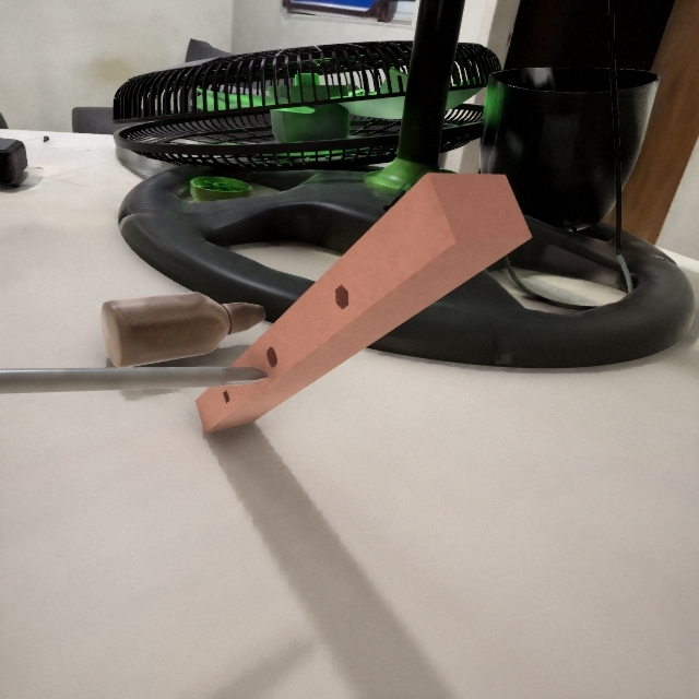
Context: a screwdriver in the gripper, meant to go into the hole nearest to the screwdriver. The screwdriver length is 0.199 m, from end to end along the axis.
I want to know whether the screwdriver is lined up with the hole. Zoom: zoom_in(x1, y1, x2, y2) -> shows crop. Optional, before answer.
zoom_in(160, 300, 320, 460)
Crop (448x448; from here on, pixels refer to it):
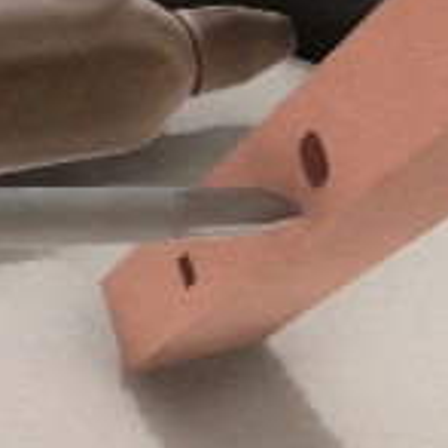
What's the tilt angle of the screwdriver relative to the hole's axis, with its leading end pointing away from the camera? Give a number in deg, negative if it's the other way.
+4
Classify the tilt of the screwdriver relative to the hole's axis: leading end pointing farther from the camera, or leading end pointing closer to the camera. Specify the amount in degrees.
4 degrees farther
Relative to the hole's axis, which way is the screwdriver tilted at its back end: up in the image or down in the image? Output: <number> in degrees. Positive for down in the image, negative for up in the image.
-10
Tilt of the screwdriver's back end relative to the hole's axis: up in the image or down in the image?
up
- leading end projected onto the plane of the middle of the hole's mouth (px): (310, 209)
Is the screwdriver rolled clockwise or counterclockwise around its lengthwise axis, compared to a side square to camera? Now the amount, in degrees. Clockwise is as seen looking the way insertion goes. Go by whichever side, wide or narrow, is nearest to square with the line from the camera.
Unclear from this view: somewhere between 6 degrees clockwise and 23 degrees counterclockwise. A closer look or another angle would help.
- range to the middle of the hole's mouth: 17.0 cm
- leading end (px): (299, 211)
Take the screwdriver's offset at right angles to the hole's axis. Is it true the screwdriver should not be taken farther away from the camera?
Yes
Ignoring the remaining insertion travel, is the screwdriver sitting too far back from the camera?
Yes.
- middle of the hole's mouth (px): (313, 160)
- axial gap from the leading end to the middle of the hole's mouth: 1.3 mm
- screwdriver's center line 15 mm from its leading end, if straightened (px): (170, 239)
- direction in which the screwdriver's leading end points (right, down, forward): [0.79, 0.01, 0.61]
